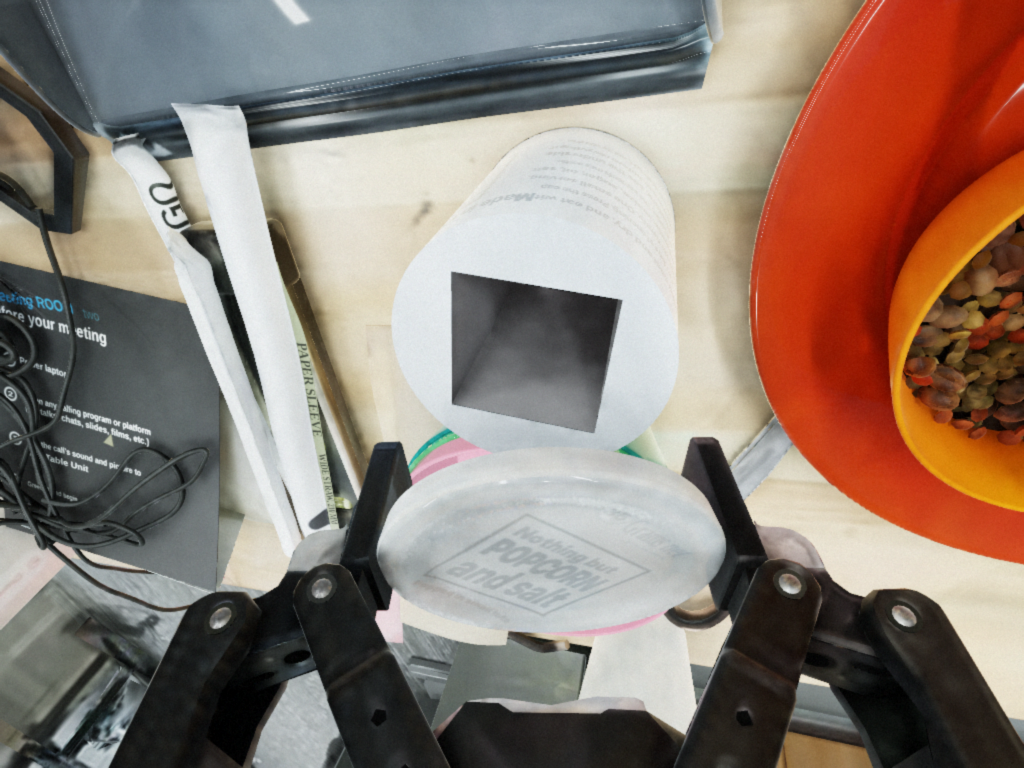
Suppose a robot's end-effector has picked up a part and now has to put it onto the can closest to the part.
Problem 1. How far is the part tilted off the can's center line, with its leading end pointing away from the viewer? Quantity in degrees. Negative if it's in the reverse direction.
-7.7

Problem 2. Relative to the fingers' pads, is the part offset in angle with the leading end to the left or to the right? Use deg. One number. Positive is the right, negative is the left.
-0.4

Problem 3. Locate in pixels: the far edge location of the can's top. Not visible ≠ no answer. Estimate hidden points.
(503, 457)

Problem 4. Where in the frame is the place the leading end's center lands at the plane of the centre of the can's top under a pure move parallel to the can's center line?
(567, 452)

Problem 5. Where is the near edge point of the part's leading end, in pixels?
(593, 447)

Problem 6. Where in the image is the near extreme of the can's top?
(561, 218)

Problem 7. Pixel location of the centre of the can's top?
(527, 358)

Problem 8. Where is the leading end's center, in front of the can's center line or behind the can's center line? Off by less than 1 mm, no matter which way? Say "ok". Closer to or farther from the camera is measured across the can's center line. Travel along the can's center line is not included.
Behind

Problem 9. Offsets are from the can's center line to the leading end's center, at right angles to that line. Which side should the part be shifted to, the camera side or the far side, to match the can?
The camera side, 27.7 mm.

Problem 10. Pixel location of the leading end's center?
(547, 543)

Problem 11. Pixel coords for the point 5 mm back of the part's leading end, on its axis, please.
(548, 563)

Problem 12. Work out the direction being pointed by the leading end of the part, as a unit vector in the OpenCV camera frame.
[0.00, -0.73, 0.69]

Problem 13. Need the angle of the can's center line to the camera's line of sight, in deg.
35.6°

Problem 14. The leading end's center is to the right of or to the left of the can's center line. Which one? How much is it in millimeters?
Right, 17.6 mm

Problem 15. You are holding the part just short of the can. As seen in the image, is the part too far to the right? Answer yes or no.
Yes

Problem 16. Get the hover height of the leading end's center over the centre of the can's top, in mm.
31.8 mm

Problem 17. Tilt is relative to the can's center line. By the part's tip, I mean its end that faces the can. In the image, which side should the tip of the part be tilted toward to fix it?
Right

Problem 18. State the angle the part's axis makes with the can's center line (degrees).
16.6°
